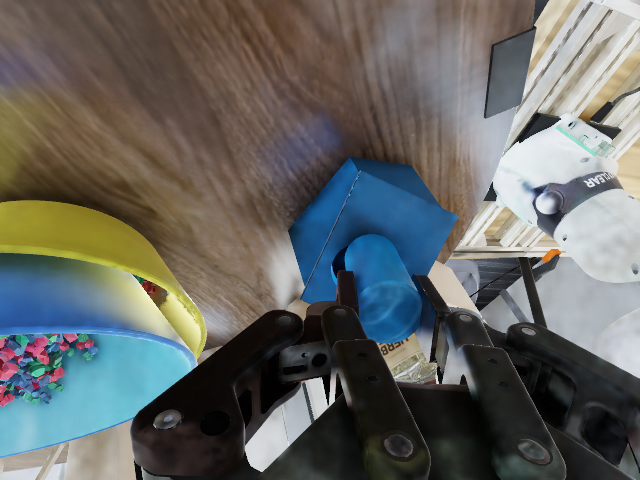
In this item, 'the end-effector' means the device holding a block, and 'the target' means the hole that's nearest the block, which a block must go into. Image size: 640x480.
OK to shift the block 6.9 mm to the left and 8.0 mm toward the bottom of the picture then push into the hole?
Not yet. Swing the block's back end 3° to the left and 11° toward the top of the picture, pivoting on its leading end. Then make that move, and guide it straight in.
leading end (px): (370,258)
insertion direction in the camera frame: [0.06, -0.14, 0.99]
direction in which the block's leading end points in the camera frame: [0.01, -0.32, 0.95]
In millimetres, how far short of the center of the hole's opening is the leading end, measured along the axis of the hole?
Unclear when looking along the axis: about 0 to 14 mm. A look from the side would help.
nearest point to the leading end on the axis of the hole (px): (358,272)
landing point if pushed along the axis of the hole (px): (370,256)
